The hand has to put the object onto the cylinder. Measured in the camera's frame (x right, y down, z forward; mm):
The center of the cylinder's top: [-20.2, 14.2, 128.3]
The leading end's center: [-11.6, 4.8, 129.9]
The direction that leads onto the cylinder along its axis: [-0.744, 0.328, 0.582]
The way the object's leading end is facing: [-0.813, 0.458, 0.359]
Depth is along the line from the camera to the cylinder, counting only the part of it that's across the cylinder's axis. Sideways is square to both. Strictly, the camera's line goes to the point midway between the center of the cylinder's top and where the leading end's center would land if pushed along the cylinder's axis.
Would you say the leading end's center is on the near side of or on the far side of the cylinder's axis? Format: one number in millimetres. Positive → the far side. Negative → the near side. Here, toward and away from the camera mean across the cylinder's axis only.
8

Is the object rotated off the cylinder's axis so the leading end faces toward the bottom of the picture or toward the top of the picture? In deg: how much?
6° down

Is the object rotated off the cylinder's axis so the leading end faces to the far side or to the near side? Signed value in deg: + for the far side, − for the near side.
-14

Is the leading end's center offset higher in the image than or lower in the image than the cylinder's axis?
Higher
